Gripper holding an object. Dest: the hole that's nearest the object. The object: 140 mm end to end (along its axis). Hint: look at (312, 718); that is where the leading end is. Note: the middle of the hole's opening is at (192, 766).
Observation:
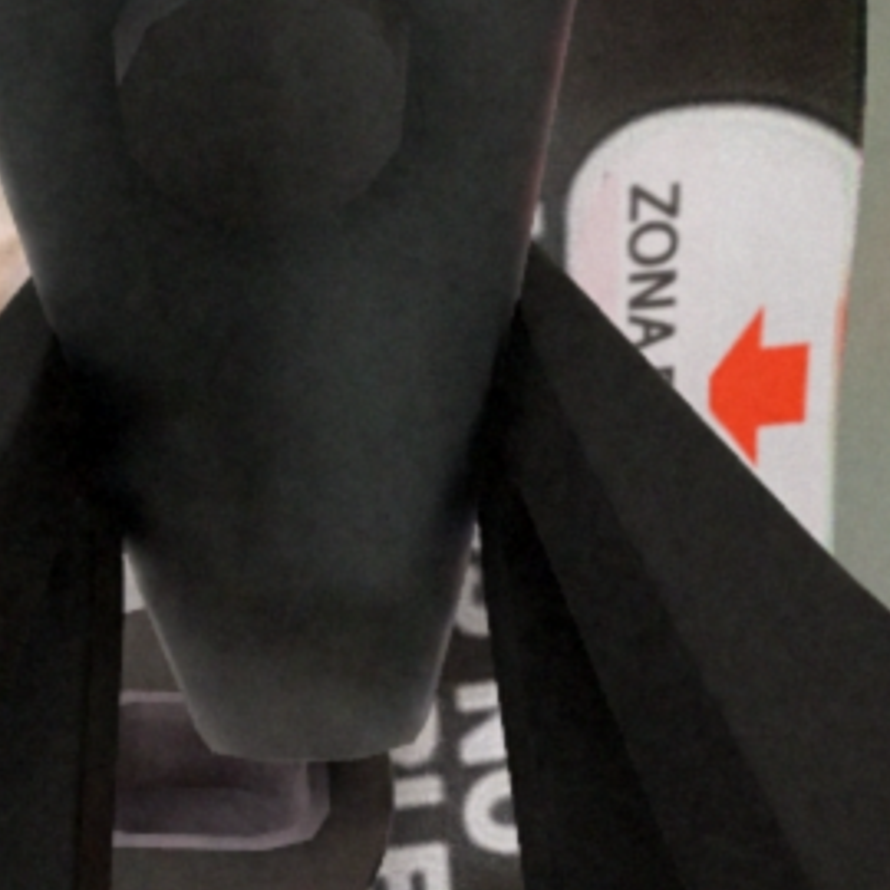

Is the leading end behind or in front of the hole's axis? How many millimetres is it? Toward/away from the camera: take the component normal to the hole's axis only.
behind, 5.6 mm

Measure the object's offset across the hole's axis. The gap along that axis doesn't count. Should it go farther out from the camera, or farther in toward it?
Farther in toward the camera, 5.6 mm.

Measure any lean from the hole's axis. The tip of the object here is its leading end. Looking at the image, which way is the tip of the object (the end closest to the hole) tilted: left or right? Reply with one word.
right

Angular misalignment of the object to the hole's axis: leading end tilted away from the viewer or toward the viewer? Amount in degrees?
away, 10°

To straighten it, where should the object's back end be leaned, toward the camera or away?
It should be leaned away from the camera.

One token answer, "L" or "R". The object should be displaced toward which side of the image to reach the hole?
L

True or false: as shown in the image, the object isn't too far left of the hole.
True

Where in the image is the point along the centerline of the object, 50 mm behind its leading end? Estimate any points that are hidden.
(296, 463)

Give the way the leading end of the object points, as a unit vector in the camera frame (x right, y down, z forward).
[0.05, 0.60, 0.80]

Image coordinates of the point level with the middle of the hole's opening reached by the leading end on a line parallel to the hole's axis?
(306, 740)
